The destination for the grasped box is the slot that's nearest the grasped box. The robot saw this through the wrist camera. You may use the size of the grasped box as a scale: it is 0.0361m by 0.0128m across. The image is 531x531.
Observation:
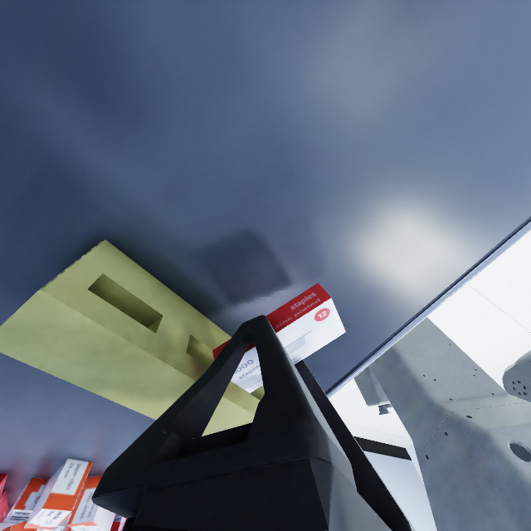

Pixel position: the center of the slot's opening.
(210, 358)
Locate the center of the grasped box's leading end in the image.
(231, 373)
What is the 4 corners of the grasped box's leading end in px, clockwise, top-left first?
(211, 350), (244, 374), (249, 393), (215, 371)
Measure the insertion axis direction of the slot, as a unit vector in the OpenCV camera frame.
[-0.79, 0.57, 0.22]
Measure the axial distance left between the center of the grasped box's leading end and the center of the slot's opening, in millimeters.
12
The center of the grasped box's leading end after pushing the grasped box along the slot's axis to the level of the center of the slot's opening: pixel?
(215, 382)
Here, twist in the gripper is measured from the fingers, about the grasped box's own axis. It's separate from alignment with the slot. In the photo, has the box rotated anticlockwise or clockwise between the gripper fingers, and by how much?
It has rotated 15° anticlockwise between the fingers.
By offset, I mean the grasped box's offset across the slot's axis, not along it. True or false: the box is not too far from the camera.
True
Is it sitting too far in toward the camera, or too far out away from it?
Too far in toward the camera
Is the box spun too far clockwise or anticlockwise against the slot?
anticlockwise
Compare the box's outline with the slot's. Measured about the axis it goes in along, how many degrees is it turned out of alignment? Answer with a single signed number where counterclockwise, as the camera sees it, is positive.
+11 degrees
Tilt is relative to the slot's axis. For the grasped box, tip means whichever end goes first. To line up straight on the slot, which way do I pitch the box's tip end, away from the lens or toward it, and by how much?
Away from the lens, 13°
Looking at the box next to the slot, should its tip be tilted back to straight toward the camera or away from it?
Its tip should be tilted back away from the camera.
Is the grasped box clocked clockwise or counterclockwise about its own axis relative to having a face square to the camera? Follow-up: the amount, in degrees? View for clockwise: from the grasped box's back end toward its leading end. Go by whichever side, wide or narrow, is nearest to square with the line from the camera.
33 degrees clockwise
